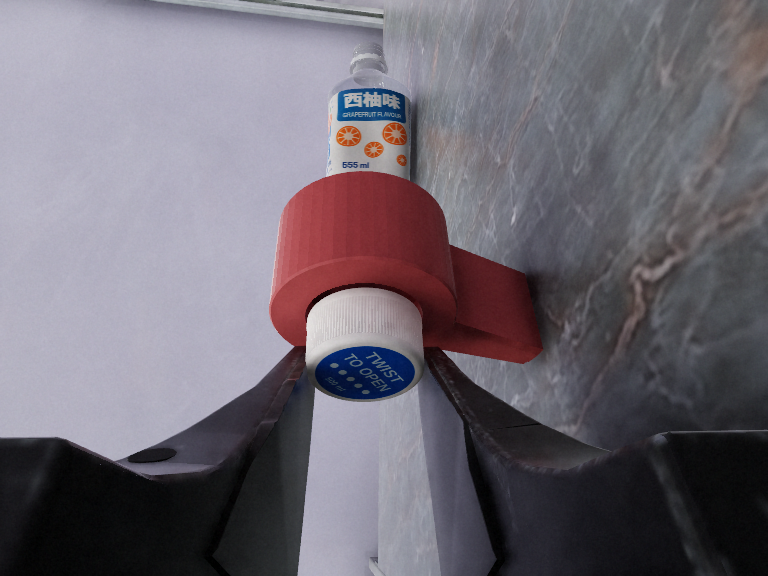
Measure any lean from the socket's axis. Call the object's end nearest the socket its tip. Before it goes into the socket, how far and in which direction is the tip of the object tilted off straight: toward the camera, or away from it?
4° away from the camera
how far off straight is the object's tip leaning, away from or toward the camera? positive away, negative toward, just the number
+4°
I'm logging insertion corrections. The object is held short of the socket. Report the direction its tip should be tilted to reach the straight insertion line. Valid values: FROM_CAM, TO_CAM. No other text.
TO_CAM
